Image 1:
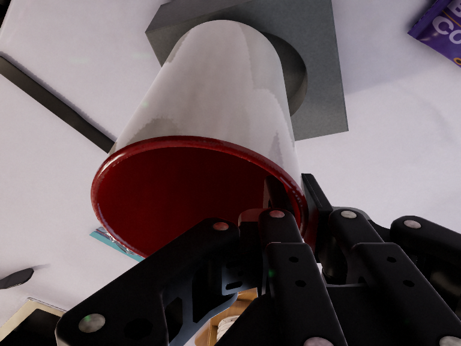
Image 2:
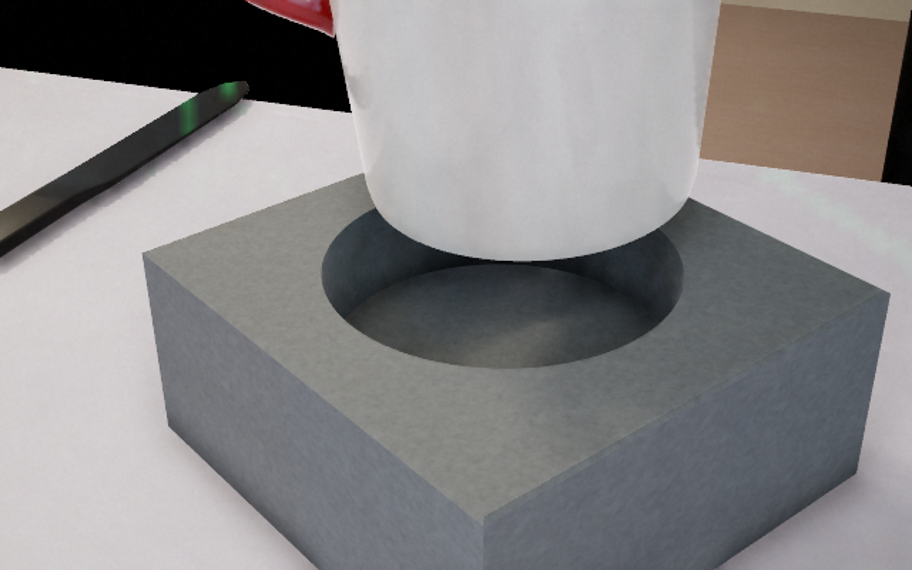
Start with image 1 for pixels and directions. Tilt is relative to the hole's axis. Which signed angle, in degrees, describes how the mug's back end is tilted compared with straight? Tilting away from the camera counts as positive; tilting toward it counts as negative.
+2.9°

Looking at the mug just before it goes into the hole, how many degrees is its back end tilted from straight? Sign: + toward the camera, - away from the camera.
-2.9°

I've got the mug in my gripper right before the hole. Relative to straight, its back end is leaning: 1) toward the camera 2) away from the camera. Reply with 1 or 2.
2

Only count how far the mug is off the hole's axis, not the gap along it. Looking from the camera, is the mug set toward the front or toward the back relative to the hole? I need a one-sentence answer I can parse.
It is set toward the front.

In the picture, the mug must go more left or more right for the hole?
More right

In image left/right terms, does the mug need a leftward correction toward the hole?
No

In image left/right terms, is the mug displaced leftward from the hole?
Yes
